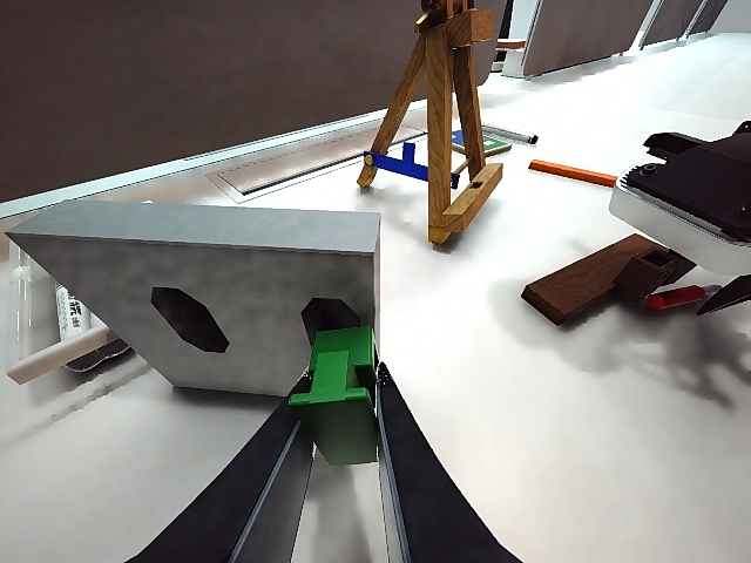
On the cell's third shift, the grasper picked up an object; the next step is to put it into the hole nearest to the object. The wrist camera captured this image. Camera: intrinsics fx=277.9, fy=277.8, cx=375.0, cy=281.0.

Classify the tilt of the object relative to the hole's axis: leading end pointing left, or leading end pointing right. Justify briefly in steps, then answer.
Leading end at (350, 349)
30 mm back along its center line: (345, 425)
If it were straight, that would be at (335, 428)
The difference has a component of 8.1 px right
At about 3.06 px/mm, that's 8.1 / 3.06 = 2.6 mm
Its back end leans asin(2.6 / 30) = 5° that way, so its leading end points left
=> Left
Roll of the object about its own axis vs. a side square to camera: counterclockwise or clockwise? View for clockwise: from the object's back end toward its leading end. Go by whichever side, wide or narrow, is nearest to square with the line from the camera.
Counterclockwise
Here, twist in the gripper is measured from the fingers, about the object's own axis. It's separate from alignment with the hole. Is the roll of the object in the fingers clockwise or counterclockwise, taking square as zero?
Counterclockwise
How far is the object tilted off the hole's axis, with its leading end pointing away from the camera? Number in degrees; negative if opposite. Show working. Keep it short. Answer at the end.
If it were straight, the object would be seen about 59° from end-on
It's seen about 52° from end-on
Its back end leans 59 - 52 = 7° towards the camera, so its leading end points away from the camera
=> 7
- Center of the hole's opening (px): (333, 334)
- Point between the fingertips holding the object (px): (349, 376)
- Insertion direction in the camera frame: [0.10, -0.69, 0.72]
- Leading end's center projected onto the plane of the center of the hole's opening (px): (352, 336)
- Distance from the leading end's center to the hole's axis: 8.1 mm
